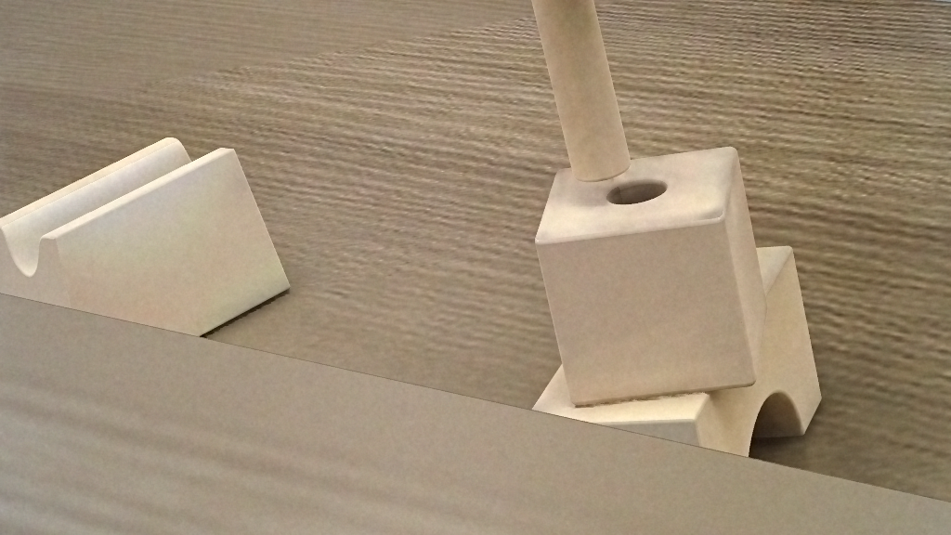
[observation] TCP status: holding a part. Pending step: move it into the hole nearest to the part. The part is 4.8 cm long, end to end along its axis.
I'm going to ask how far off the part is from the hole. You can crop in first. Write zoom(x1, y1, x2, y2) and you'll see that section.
zoom(410, 0, 730, 320)
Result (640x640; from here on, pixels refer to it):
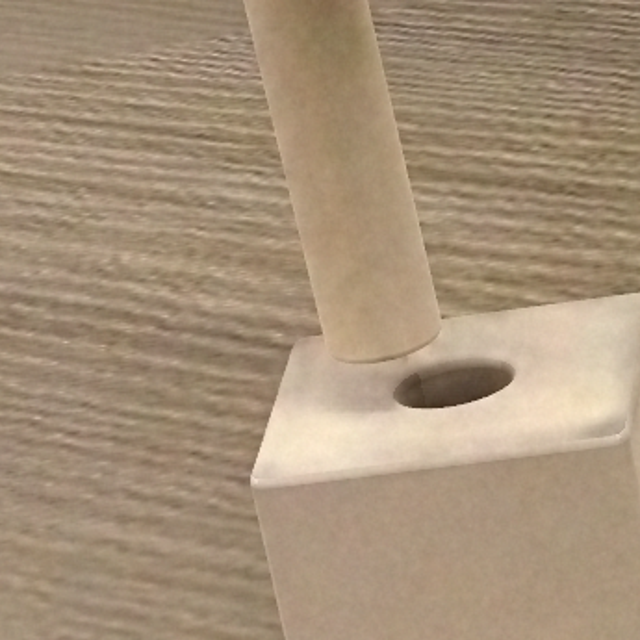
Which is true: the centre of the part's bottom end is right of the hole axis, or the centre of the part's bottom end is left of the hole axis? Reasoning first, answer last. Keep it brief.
Lower end at (385, 342), hole at (453, 380)
Gap along the axis ≈ 4.6 mm
Pushed straight in, it lands at (397, 394)
Its miss has a component of 58.1 px left
Scale that way ≈ 12.66 px/mm
Offset = 58.1 / 12.66 = 4.6 mm
So: Left
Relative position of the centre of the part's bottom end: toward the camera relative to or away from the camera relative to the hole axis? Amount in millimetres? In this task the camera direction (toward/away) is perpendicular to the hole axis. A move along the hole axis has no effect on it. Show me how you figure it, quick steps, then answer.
Lower end at (385, 342), hole at (453, 380)
Gap along the axis ≈ 4.6 mm
Pushed straight in, it lands at (397, 394)
Its miss has a component of 1.4 px toward the camera
Scale that way ≈ 4.64 px/mm
Offset = 1.4 / 4.64 = 0.3 mm
So: Toward, 0.3 mm
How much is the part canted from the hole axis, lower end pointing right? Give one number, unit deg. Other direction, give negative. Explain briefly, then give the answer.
Lower end at (385, 342)
20 mm back along its center line: (330, 107)
If it were straight, that would be at (334, 107)
The difference has a component of 3.4 px left
At about 12.9 px/mm, that's 3.4 / 12.9 = 0.3 mm
Its rear end leans asin(0.3 / 20) = 1° that way, so its lower end points right
So: 1
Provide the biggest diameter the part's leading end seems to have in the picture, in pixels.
117 px
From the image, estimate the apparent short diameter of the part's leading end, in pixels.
42 px
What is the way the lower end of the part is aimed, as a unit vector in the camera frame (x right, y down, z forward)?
[0.23, 0.90, 0.38]
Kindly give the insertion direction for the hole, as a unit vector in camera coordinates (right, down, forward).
[0.22, 0.90, 0.38]
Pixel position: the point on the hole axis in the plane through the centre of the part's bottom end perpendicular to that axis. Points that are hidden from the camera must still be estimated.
(442, 328)
